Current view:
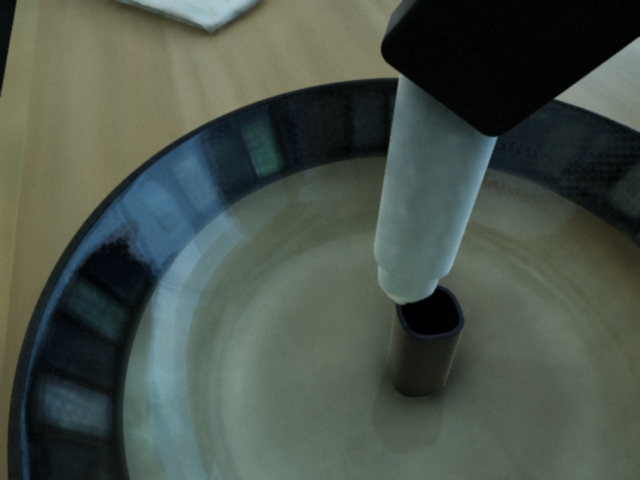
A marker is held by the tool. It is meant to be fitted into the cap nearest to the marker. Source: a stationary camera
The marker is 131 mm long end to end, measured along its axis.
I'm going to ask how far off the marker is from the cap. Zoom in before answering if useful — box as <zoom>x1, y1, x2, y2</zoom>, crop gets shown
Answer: <zoom>280, 150, 500, 370</zoom>
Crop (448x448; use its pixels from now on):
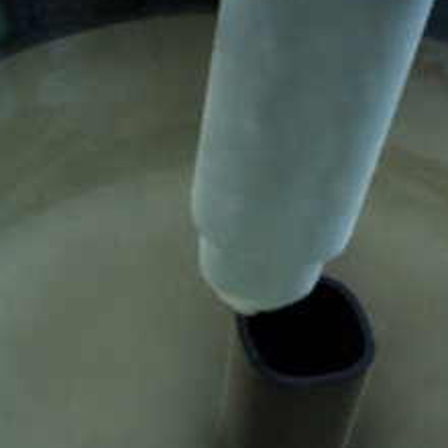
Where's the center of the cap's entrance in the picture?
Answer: [304, 328]
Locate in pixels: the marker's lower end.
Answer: [246, 307]
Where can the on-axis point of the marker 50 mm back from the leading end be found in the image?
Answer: [310, 41]
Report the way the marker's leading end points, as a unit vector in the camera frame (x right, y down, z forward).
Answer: [0.00, 0.59, 0.80]
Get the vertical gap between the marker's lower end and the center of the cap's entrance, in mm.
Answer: 5.3 mm
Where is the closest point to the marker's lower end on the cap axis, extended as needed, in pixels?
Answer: [309, 305]
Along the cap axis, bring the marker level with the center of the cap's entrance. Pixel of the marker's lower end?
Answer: [242, 329]
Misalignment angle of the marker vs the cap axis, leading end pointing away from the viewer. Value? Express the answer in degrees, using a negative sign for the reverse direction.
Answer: 4
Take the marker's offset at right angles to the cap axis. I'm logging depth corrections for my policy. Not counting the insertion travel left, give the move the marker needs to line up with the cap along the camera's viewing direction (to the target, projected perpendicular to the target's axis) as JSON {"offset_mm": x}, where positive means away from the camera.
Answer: {"offset_mm": 2.3}
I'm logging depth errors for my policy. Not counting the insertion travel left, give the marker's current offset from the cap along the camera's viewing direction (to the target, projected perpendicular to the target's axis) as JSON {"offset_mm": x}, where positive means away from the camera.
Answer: {"offset_mm": -2.3}
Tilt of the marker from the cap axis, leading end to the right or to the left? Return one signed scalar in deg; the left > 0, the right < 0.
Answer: 3
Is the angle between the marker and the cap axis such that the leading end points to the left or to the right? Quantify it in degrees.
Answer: left, 3°
